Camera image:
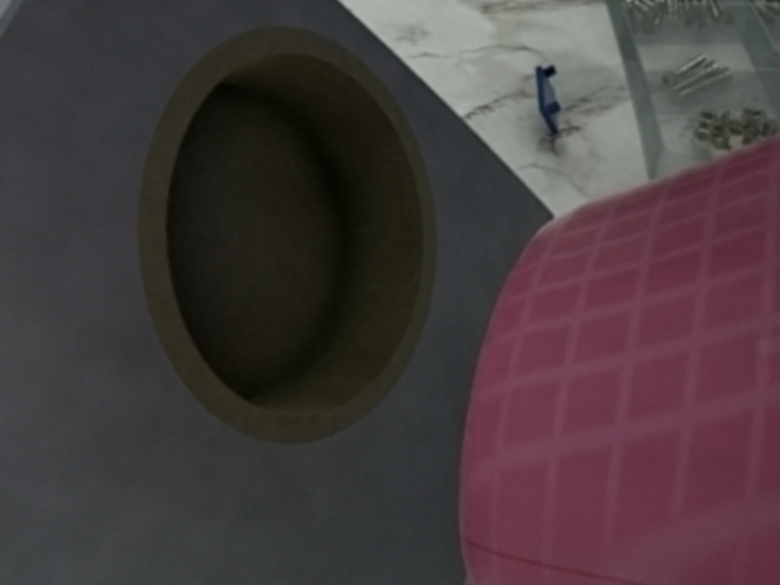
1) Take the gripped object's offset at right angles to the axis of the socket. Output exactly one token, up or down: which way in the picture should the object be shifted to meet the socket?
up
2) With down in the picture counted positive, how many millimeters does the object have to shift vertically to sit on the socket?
-21.3 mm
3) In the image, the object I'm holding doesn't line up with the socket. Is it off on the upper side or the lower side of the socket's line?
lower
